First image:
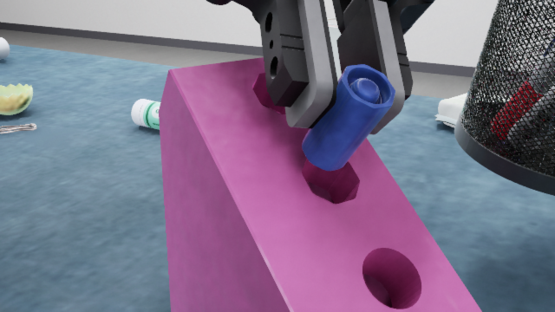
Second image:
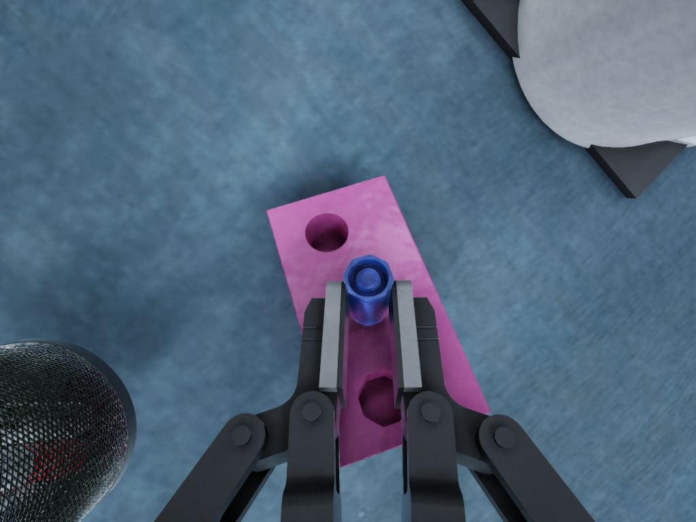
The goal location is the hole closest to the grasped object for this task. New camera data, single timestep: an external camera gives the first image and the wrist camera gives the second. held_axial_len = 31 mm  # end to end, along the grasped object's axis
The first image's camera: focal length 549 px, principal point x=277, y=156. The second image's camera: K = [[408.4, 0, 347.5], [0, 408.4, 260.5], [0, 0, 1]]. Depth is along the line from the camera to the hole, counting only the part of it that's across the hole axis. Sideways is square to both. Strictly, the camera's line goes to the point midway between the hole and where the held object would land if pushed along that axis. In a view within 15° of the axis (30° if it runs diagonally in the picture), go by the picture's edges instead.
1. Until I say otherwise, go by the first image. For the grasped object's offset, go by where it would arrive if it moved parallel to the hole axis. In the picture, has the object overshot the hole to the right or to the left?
It has overshot to the left.

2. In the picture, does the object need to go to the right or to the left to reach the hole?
It needs to go to the right.

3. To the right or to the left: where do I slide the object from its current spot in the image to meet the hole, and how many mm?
To the right, 7 mm
